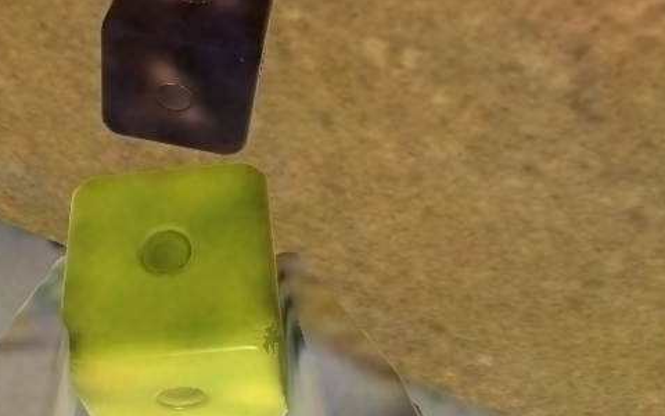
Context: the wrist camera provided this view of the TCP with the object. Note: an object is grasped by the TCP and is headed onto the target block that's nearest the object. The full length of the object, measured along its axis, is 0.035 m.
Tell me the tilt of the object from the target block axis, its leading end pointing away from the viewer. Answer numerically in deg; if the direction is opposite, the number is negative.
-2
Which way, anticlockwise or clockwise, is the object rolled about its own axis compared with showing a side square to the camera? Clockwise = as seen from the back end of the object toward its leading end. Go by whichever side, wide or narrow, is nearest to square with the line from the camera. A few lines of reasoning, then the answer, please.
Across its leading end, its midline runs from [93, 223] to [267, 207]
Square to the camera, that would run from [91, 217] to [267, 213]
So it's rolled about 8° anticlockwise
=> anticlockwise
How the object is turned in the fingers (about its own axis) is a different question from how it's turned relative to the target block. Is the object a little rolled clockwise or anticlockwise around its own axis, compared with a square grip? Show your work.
Across its leading end, its midline runs from [93, 223] to [267, 207]
Square in the fingers, that would run from [91, 216] to [267, 214]
So it's rolled about 9° anticlockwise
=> anticlockwise
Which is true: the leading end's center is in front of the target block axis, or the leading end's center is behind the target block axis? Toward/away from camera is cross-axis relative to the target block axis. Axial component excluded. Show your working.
Leading end at [180, 215], target block at [173, 98]
Gap along the axis ≈ 31.5 mm
Pushed straight on, it lands at [210, 103]
Its miss has a component of 6.0 px toward the viewer
Scale that way ≈ 3.08 px/mm
Offset = 6.0 / 3.08 = 1.9 mm
=> in front
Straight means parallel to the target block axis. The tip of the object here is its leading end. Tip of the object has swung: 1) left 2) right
1
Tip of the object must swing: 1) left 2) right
2
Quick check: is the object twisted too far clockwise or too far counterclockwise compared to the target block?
counterclockwise
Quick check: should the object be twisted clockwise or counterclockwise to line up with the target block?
clockwise
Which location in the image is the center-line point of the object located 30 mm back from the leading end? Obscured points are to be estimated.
[181, 366]
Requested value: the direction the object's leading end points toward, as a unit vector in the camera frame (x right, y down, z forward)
[-0.05, -0.72, 0.70]
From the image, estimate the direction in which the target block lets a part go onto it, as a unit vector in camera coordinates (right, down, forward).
[0.16, -0.64, 0.75]
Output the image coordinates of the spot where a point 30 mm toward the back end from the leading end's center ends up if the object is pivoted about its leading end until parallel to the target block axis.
[142, 357]
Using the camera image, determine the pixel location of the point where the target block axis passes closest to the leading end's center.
[139, 209]
